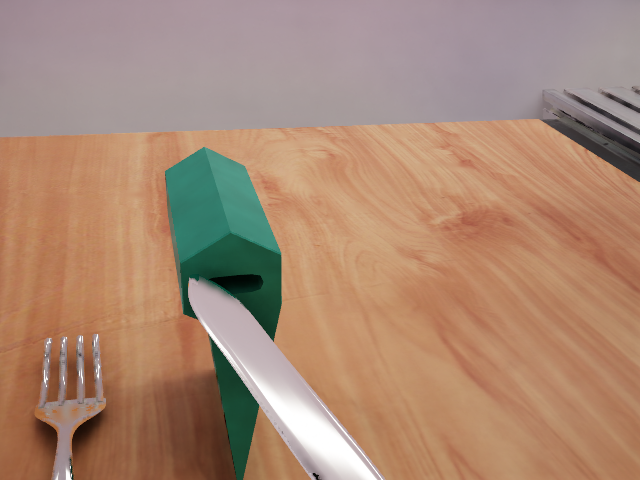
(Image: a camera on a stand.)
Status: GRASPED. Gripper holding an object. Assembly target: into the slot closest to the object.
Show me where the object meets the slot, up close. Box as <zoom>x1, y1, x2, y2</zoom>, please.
<zoom>90, 200, 360, 470</zoom>
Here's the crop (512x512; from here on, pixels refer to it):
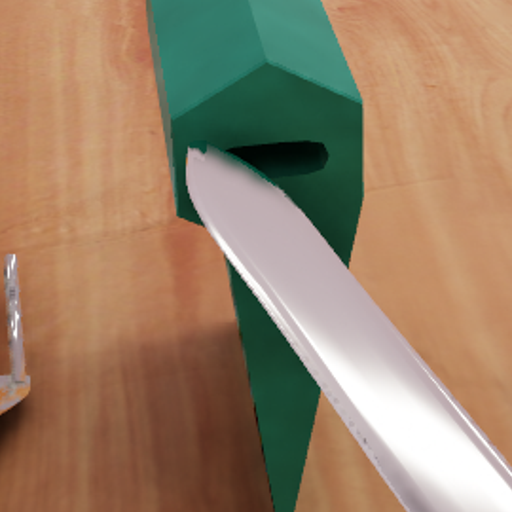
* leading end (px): [196, 143]
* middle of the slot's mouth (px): [270, 160]
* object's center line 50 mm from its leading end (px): [392, 401]
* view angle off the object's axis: 40°
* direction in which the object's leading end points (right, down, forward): [-0.50, -0.48, 0.72]
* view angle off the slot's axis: 28°
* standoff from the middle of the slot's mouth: 1.8 mm
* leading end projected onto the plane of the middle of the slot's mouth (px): [195, 137]
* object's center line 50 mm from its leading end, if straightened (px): [242, 381]
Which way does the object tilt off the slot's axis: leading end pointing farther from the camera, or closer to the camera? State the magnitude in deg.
closer, 11°
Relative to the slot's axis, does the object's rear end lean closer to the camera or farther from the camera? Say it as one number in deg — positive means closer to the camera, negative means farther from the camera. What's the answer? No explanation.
-11
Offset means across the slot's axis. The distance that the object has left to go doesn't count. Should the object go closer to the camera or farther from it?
Farther
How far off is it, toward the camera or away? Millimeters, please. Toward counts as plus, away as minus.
+5.7 mm
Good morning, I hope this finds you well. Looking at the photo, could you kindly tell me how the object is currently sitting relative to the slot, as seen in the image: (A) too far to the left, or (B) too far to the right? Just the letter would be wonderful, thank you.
A
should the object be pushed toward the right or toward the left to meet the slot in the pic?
toward the right
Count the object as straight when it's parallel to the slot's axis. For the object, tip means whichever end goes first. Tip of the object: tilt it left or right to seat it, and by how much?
Right by 16°
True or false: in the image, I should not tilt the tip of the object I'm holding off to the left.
True
